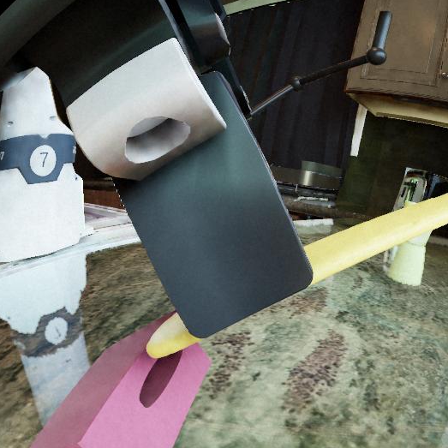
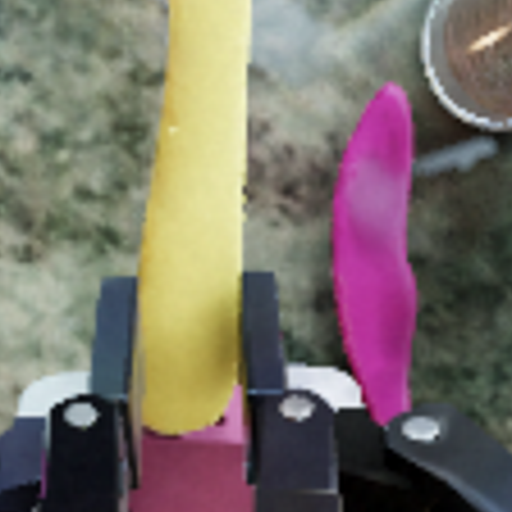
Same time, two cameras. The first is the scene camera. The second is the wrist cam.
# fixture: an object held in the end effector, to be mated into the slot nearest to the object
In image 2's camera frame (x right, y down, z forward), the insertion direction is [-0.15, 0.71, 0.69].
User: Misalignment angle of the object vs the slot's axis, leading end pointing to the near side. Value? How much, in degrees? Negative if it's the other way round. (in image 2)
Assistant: -2
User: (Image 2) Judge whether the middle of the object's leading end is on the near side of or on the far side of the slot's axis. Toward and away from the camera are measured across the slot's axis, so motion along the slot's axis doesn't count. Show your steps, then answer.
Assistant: Image 2: leading end at (178, 431), slot at (174, 416)
Image 1: leading end at (151, 343), slot at (162, 371)
Let g be the gap along the axis, d the offset away from image 2's camera, and s the offset to the right in image 2
s ≈ 1.5 mm
In image 2 it looks -2.8 mm out along the axis: 0.77 g + 0.64 d = -2.8
In image 1 it looks -7.0 mm across the axis (down is positive): 0.98 d + 0.19 s = -7.0
Solving: g = 2.5 mm, d = -7.4 mm
So: near side
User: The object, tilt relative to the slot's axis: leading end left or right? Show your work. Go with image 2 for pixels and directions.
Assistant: Leading end at (178, 431)
50 mm back along its center line: (186, 226)
If it were straight, that would be at (221, 225)
The difference has a component of 34.6 px left
At about 5.59 px/mm, that's 34.6 / 5.59 = 6.2 mm
Its rear end leans asin(6.2 / 50) = 7° that way, so its leading end points right
So: right
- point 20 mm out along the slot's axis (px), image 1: (226, 345)
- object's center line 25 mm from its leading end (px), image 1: (240, 294)
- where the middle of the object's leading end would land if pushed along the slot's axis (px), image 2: (177, 439)
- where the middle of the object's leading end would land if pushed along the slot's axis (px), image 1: (144, 346)
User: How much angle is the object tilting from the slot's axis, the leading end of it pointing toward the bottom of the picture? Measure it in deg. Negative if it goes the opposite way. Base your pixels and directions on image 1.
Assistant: 3
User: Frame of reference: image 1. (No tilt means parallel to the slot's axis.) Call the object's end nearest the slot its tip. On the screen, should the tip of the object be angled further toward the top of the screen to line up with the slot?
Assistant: Yes
